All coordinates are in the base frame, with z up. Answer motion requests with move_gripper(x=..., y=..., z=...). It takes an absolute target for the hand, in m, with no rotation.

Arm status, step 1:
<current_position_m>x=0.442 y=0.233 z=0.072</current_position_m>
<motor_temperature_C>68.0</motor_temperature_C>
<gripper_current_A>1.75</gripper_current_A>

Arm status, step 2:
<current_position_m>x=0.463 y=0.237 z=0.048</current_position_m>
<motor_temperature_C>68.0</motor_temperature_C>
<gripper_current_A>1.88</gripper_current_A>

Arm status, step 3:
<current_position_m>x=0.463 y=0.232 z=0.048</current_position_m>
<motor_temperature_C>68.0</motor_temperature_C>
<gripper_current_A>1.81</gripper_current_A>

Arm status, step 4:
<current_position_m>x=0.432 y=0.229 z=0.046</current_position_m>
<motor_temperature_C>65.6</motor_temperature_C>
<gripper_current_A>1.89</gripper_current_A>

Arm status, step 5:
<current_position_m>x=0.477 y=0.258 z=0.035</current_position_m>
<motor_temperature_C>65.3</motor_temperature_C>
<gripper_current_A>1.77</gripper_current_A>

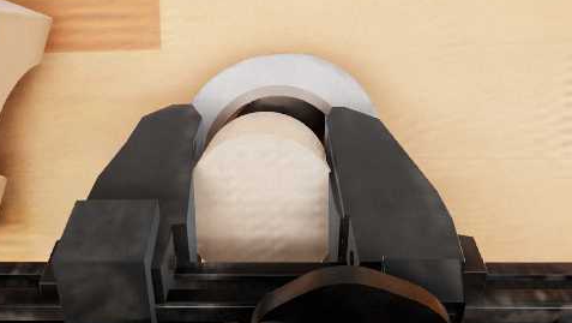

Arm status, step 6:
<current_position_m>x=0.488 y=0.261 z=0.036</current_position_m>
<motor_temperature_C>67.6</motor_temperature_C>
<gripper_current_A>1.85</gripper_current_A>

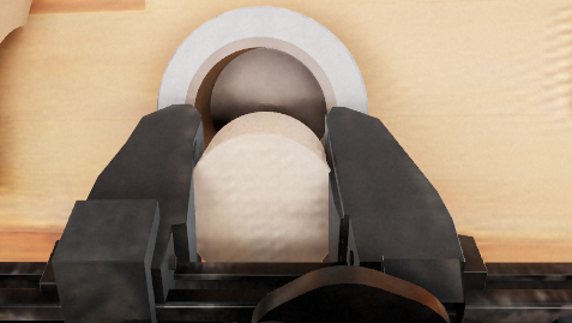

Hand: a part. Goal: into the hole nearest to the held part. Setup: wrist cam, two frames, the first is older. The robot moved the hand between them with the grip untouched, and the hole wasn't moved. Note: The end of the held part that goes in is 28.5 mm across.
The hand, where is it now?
x=0.488 y=0.261 z=0.036
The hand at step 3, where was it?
x=0.463 y=0.232 z=0.048
